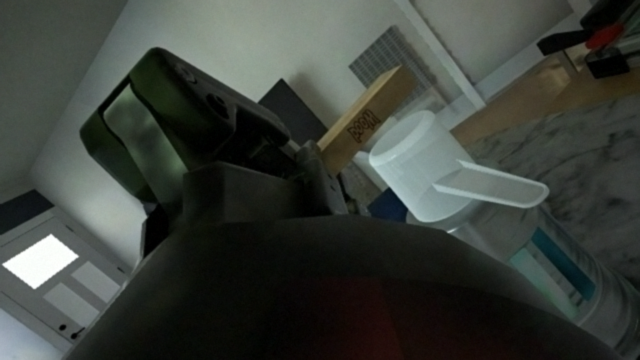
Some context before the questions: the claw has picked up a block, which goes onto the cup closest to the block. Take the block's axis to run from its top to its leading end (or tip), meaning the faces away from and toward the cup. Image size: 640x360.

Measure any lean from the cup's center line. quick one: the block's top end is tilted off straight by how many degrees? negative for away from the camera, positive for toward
+5°
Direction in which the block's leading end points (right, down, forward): [0.68, 0.68, 0.28]
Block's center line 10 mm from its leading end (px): [354, 120]
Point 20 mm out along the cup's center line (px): [374, 107]
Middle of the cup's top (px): [396, 133]

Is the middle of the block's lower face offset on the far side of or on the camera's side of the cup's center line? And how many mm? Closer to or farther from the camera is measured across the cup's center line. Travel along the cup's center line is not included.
Hard to tell from this view: somewhere between 10.0 mm to the camera's side and 0.0 mm. A closer look or another angle would help.
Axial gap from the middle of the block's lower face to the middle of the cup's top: 12.3 mm
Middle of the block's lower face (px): [366, 133]
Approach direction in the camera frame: [0.67, 0.71, 0.20]
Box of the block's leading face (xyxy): [315, 83, 419, 182]
